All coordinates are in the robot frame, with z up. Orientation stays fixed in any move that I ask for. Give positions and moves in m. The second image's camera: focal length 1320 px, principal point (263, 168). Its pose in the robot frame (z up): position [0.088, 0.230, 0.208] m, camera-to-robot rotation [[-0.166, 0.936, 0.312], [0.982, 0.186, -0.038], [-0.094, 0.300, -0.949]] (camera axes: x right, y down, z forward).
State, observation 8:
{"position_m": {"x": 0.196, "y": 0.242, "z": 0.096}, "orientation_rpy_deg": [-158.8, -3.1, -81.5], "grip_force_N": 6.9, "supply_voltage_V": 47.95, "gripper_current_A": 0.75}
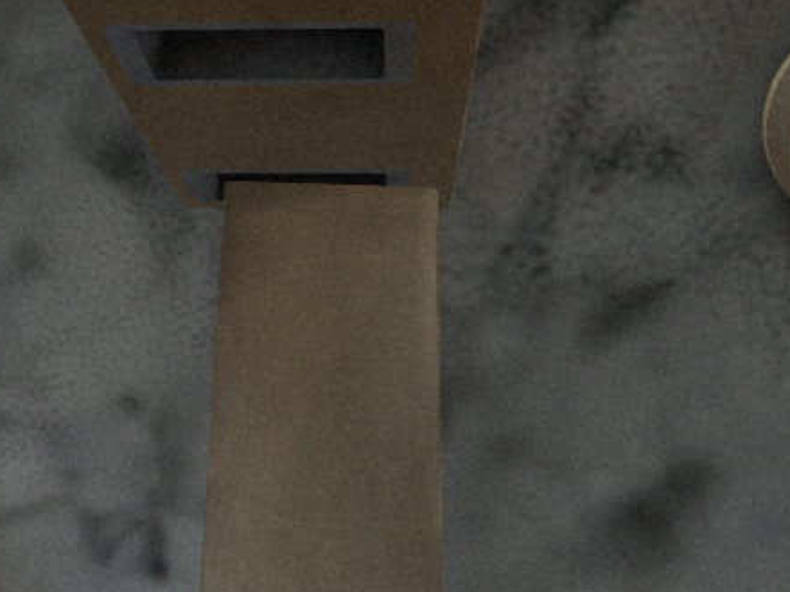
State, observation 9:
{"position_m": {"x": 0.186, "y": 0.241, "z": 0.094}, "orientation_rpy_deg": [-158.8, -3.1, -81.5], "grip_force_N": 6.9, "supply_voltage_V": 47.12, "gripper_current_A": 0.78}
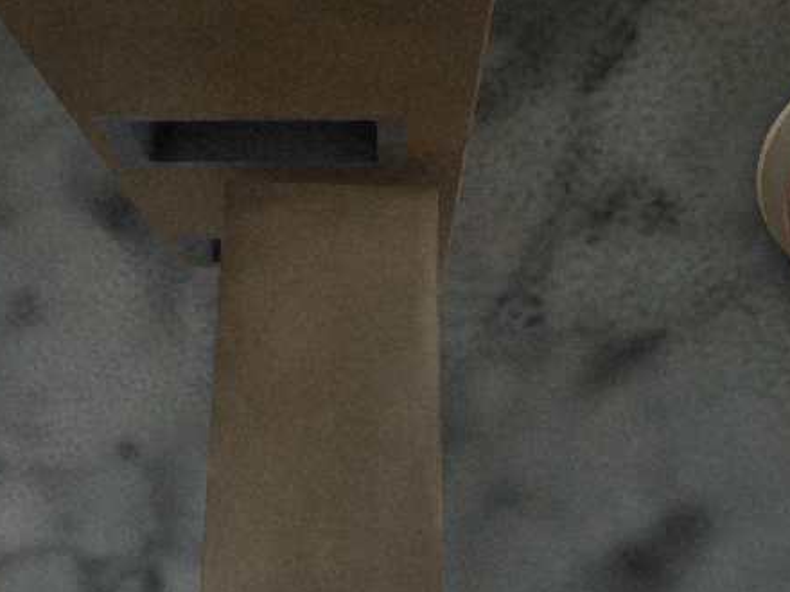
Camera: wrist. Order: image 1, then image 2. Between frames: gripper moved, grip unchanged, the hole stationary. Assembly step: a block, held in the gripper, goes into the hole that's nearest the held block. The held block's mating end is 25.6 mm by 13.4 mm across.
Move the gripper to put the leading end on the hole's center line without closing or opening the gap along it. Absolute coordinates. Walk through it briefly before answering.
Now at {"x": 0.186, "y": 0.241, "z": 0.094}
Move by {"x": -0.005, "y": -0.009, "z": 0.010}
x: 0.186 - 0.005 = 0.181
y: 0.241 - 0.009 = 0.232
z: 0.094 + 0.010 = 0.104
Final answer: {"x": 0.181, "y": 0.232, "z": 0.104}
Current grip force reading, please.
6.9 N
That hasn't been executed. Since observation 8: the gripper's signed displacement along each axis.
{"x": -0.010, "y": -0.001, "z": -0.002}
